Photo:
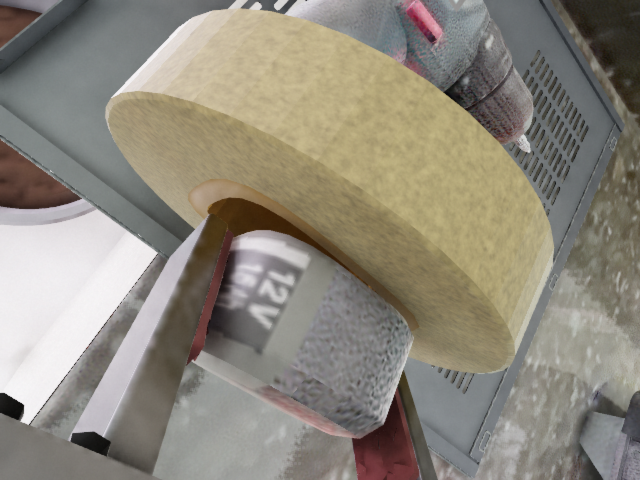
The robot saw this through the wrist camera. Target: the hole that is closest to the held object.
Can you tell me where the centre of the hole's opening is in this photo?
x=294, y=262
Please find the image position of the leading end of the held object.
x=312, y=288
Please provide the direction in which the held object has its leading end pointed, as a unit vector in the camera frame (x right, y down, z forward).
[0.43, -0.81, 0.41]
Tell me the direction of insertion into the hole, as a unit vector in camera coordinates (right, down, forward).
[0.51, -0.80, 0.30]
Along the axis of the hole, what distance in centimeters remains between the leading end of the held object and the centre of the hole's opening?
0.43 cm
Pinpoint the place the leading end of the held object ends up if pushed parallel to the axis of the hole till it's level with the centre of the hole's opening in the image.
x=320, y=275
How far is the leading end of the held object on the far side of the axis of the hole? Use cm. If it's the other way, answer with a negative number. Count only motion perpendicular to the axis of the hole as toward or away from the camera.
-0.34
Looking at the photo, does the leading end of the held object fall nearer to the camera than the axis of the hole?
yes
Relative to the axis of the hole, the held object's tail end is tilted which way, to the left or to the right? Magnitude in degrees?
4.1° right
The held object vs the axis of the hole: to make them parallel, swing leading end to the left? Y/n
no
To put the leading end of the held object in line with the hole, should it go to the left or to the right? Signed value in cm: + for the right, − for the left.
-0.83
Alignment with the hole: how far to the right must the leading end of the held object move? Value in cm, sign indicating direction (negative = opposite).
-0.83
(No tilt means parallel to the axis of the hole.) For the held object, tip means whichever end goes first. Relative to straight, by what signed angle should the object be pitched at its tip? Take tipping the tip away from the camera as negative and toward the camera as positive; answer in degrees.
+6.3°
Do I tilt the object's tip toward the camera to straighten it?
Yes.
